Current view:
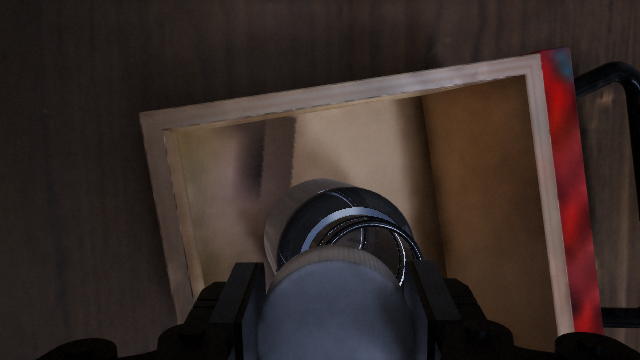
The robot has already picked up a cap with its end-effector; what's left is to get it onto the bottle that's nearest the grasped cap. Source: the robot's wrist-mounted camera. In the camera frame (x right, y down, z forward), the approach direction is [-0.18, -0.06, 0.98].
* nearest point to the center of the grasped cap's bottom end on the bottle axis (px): (383, 287)
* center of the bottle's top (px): (371, 277)
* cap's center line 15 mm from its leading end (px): (335, 333)
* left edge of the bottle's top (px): (313, 280)
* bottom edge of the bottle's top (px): (371, 335)

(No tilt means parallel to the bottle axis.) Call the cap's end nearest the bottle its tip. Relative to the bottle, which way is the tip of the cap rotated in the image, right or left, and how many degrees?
Right, 11.8 degrees

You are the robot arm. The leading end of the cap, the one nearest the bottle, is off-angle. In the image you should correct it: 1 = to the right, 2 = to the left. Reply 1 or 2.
2
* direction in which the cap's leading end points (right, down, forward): [0.02, -0.09, 1.00]
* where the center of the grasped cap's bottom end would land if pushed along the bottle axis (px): (325, 302)

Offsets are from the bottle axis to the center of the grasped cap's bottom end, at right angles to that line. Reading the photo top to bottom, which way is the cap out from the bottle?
Toward the bottom

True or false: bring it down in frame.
False

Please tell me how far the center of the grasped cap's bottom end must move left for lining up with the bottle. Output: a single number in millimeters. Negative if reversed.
-13.0

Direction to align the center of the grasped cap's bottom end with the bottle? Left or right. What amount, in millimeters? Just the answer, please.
right, 13.0 mm
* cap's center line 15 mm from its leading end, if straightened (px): (348, 331)
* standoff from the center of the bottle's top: 12.1 mm
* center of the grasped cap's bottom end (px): (334, 314)
